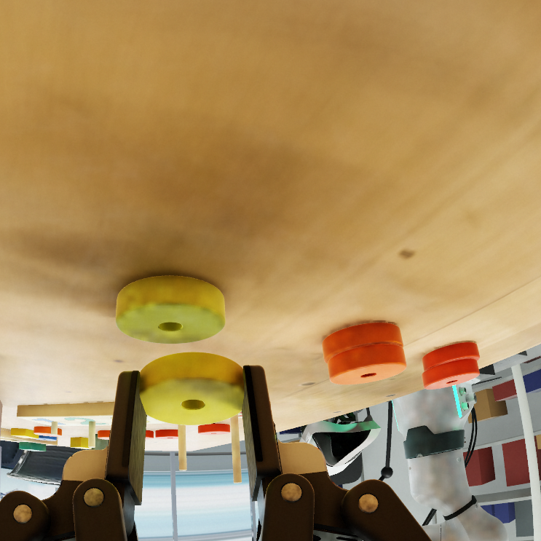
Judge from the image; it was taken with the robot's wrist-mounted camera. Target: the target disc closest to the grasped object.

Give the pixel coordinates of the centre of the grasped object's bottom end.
(192, 380)
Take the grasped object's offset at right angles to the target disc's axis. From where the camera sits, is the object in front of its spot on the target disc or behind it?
behind
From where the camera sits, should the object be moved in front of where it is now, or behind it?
in front
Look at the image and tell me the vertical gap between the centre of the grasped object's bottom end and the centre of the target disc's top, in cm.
1.52
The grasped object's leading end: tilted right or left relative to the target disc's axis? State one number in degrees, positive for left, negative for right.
-1
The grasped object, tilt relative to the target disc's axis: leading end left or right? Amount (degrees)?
1 deg right
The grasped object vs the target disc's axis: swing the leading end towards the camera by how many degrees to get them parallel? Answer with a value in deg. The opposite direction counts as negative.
15
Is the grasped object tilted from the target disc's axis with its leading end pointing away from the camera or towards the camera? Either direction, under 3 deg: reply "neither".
away
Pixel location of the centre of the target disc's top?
(170, 326)
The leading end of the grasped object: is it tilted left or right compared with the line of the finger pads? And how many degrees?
0 deg
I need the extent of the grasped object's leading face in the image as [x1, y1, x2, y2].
[138, 350, 246, 403]
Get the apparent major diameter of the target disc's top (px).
110
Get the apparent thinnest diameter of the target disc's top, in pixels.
41
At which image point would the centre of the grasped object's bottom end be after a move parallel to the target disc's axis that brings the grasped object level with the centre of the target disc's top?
(191, 337)
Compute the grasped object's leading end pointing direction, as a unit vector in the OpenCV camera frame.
[-0.06, -0.77, 0.64]
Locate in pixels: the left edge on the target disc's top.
(115, 327)
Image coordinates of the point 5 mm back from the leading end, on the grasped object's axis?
(192, 393)
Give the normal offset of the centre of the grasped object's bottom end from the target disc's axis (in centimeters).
1.27
